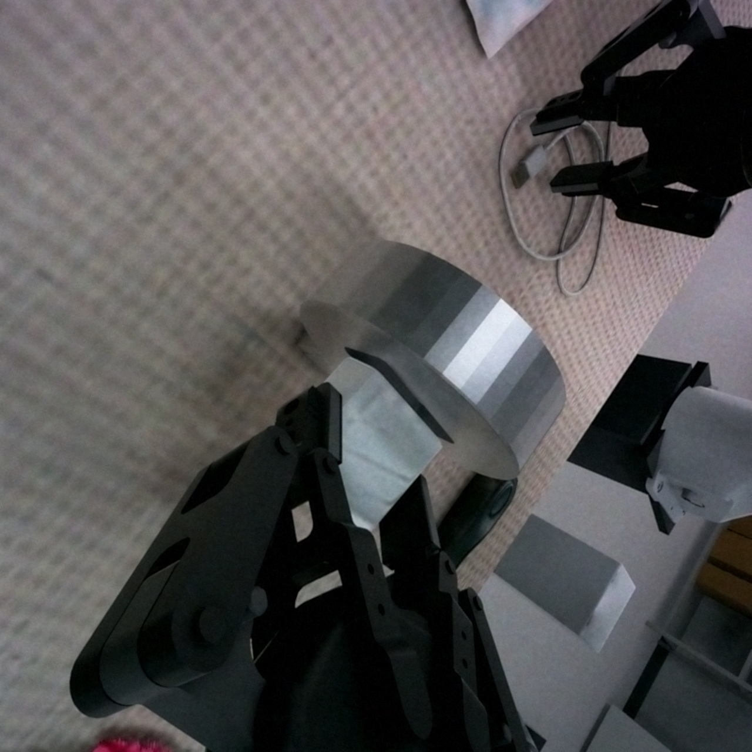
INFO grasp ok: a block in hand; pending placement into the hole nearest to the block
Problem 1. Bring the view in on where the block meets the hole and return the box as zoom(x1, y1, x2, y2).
zoom(290, 280, 500, 490)
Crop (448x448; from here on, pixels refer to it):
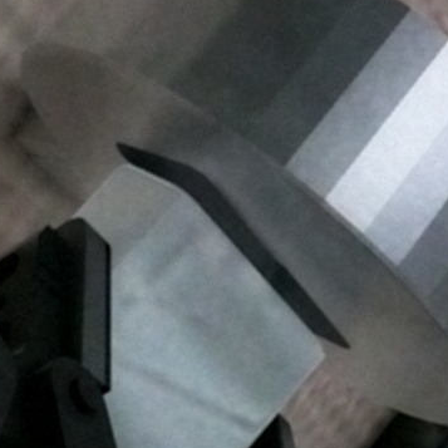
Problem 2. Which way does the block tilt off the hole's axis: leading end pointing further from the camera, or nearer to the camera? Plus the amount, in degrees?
nearer, 3 degrees
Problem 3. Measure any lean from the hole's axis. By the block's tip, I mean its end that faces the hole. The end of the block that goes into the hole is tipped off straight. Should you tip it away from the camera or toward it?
away
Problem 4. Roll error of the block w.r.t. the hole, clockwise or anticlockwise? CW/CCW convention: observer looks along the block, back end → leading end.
anticlockwise
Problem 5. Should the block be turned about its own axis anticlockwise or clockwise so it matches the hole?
clockwise
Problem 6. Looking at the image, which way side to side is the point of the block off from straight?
Right
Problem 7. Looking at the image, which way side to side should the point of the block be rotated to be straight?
Left
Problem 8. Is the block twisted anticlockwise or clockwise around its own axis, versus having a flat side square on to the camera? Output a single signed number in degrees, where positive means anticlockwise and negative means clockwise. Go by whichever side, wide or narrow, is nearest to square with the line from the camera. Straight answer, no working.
-35
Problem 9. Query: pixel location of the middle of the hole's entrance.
(235, 248)
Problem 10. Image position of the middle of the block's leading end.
(228, 257)
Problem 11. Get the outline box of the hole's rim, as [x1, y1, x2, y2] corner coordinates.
[106, 137, 359, 356]
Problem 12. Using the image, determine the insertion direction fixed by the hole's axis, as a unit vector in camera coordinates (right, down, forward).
[0.62, -0.75, 0.23]
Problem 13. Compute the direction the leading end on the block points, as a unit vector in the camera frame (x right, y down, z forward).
[0.66, -0.73, 0.17]
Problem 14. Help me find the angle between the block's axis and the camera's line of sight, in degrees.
81 degrees
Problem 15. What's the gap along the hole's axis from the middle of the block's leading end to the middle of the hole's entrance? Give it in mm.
2.5 mm
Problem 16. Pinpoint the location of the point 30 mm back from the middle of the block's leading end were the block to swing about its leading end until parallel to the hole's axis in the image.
(131, 379)
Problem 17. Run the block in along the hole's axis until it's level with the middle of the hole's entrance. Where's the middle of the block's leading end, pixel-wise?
(236, 248)
